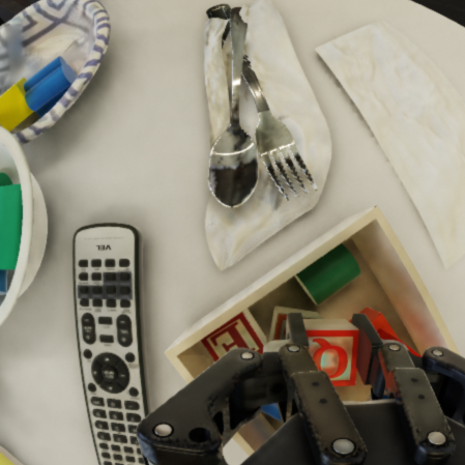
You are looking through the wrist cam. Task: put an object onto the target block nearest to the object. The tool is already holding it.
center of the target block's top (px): (298, 341)
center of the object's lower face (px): (319, 344)
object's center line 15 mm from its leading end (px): (324, 351)
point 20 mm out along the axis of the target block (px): (303, 350)
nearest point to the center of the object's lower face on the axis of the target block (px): (299, 343)
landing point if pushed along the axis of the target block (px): (317, 341)
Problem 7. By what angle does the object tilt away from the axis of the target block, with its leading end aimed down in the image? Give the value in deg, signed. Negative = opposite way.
0.6
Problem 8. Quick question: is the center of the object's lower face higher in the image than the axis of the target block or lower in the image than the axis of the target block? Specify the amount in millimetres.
1 mm lower
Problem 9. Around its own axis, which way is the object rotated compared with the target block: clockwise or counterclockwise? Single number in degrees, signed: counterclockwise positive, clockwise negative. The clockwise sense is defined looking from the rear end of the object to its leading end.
8.2
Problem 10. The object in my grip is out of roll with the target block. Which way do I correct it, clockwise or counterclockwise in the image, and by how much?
Clockwise, by 8.2°.
